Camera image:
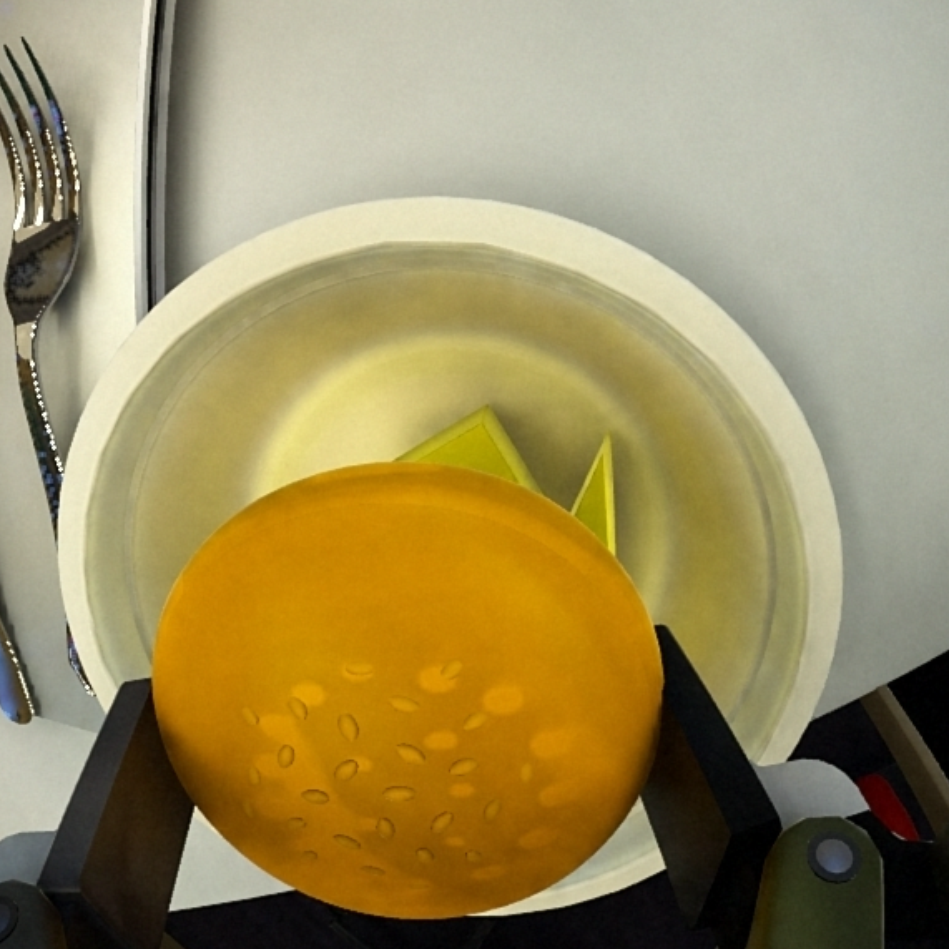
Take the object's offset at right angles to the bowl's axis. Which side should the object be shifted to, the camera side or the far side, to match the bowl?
The far side, 9.8 mm.
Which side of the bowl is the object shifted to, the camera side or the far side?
The camera side, 9.8 mm.
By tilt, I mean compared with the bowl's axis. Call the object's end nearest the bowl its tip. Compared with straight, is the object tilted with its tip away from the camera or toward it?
It's tilted with its tip away from the camera.
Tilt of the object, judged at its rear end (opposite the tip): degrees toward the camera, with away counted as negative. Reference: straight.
6°
